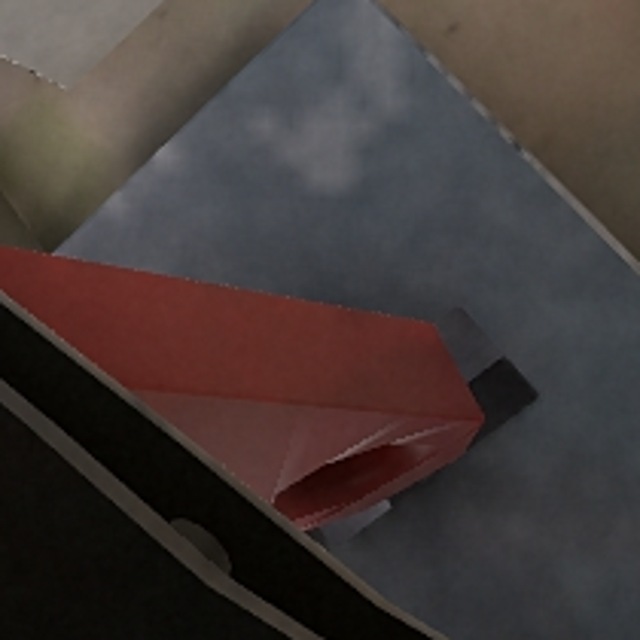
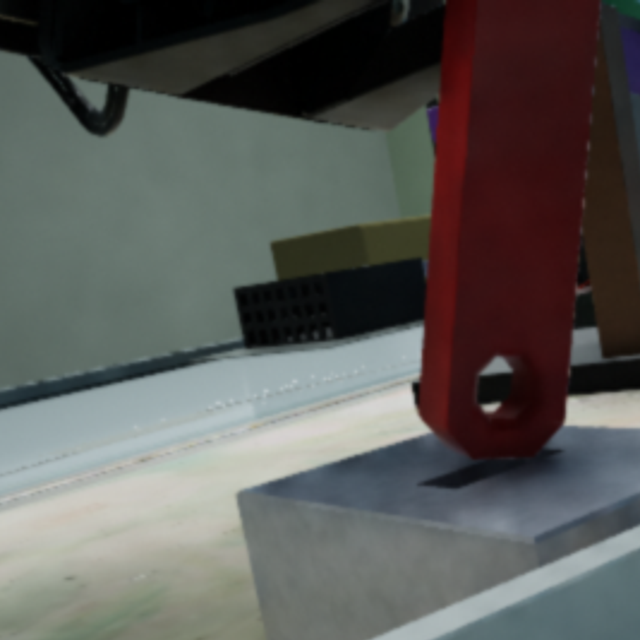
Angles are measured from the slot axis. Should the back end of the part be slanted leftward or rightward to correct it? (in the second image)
It should be slanted leftward.
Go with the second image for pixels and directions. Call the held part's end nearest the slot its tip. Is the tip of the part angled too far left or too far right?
Too far left
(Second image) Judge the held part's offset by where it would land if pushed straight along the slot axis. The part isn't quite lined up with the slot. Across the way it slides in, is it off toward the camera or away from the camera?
away
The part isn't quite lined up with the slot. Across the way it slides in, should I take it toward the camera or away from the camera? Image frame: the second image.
toward
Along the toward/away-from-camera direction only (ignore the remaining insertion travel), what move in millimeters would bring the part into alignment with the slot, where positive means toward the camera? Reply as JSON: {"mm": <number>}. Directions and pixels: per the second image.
{"mm": 0.7}
